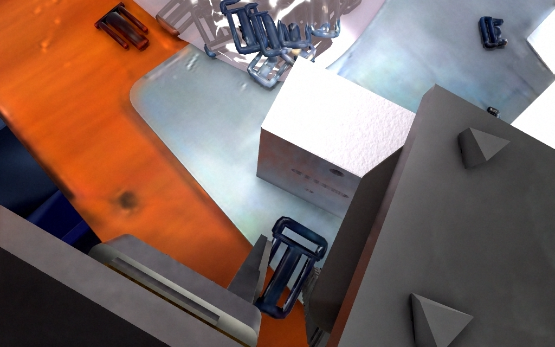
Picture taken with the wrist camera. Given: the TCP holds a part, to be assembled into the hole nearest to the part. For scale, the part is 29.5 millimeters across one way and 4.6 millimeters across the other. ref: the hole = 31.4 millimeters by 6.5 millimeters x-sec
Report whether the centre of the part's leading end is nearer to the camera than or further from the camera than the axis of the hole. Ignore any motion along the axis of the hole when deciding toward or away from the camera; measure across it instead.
further

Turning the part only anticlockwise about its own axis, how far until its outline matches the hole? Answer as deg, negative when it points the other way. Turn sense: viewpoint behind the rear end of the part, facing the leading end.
11

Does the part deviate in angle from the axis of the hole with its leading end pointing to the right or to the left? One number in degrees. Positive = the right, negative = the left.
3

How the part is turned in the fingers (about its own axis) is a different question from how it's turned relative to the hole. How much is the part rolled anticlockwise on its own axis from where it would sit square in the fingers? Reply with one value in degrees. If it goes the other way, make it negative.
-12

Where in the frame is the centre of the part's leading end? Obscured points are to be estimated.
[306, 227]

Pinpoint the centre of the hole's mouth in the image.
[320, 183]

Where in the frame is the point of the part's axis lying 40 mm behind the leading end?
[266, 304]

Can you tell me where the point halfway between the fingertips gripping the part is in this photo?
[287, 264]

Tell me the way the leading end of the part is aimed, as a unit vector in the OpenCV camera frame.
[0.49, -0.85, 0.19]

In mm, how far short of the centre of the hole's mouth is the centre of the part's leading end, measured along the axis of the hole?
22.0 mm

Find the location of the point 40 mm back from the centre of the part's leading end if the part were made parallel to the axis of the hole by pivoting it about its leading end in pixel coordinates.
[270, 306]

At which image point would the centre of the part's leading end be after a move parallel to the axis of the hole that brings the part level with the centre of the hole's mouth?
[324, 187]

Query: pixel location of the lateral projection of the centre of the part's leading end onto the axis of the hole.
[301, 224]

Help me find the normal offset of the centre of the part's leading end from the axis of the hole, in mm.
5.1 mm
